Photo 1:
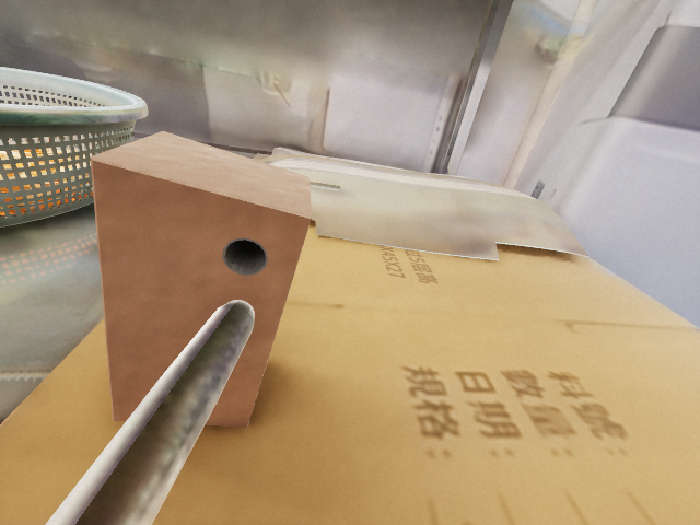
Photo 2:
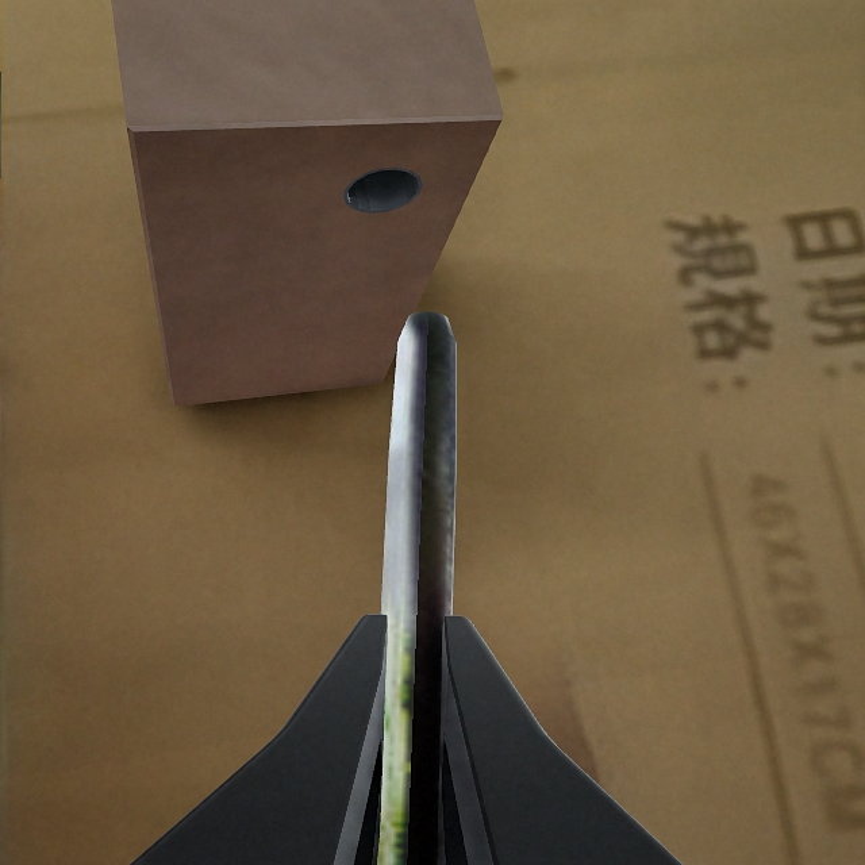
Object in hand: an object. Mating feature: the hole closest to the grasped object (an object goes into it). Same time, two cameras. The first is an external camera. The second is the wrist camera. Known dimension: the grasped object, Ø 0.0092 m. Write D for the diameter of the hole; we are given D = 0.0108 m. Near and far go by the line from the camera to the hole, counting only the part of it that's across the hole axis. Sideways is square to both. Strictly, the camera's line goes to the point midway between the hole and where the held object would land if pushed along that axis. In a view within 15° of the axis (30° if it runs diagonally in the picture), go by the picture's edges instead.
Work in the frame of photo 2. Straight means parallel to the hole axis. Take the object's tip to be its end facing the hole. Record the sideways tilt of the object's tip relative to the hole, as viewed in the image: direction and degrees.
Right, 13°
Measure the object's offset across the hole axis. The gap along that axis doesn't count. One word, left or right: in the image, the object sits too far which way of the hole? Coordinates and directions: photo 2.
right
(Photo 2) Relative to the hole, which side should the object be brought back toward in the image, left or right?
Left
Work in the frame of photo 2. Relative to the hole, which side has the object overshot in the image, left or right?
Right
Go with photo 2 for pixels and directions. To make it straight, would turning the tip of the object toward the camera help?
Yes
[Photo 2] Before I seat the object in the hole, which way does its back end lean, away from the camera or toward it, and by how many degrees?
Toward the camera, by 2 degrees.
